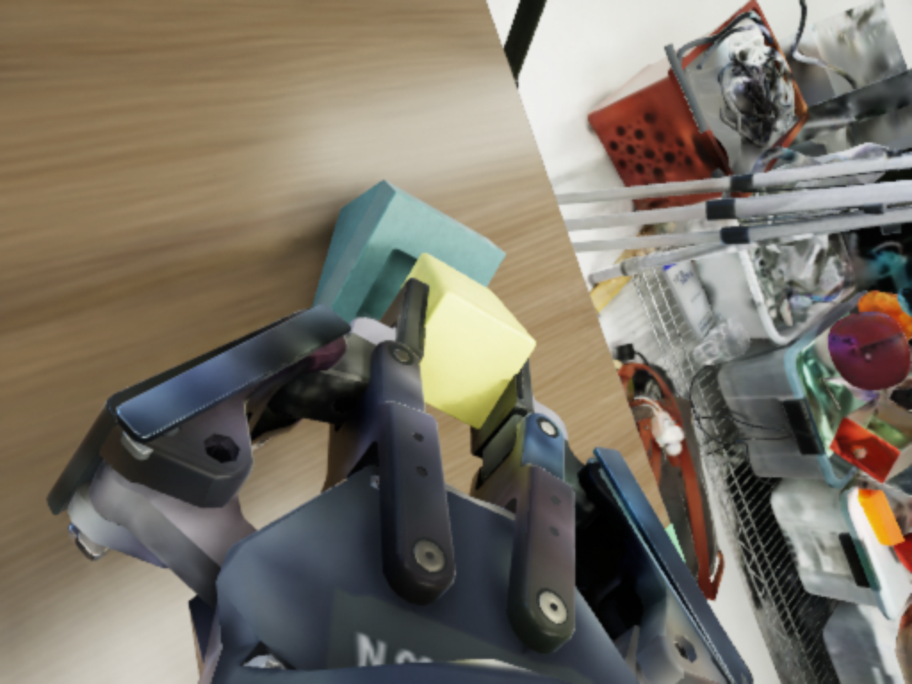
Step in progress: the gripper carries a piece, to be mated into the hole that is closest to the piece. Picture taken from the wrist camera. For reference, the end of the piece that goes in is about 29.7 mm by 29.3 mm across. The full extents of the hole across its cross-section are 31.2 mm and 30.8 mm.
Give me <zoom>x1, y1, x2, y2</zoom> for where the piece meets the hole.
<zoom>280, 110, 570, 400</zoom>
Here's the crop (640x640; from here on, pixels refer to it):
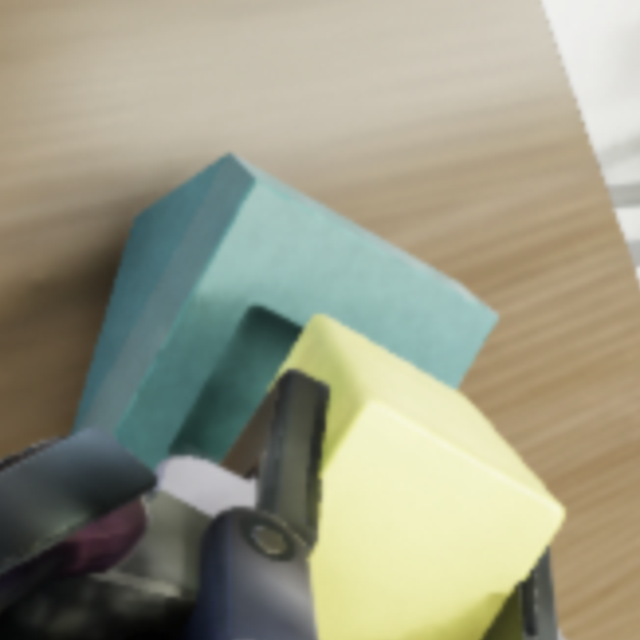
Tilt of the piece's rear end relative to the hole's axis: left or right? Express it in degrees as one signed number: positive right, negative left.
-6
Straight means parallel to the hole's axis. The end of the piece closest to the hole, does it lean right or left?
It leans right.
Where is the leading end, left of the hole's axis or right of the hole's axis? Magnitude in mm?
right, 5.3 mm
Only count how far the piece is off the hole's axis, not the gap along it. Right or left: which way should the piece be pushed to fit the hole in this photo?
It should be pushed to the left.
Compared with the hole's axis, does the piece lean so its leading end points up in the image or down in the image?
down
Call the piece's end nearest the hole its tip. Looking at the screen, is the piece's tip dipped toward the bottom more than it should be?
Yes
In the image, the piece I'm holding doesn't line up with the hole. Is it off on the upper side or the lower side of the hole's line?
upper
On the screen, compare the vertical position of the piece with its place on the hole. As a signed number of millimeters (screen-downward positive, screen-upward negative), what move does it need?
+5.0 mm
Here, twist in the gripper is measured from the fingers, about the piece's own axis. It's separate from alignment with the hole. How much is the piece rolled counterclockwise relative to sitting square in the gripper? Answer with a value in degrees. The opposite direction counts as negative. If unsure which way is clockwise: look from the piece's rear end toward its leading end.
-1
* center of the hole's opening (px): (285, 419)
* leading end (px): (347, 436)
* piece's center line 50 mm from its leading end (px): (394, 534)
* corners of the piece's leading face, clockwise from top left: (315, 308), (473, 401), (376, 556), (219, 471)
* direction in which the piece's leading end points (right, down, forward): [-0.15, -0.30, 0.94]
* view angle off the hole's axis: 21°
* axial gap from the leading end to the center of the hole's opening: 25.2 mm
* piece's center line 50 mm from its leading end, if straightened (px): (433, 561)
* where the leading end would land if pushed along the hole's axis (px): (314, 388)
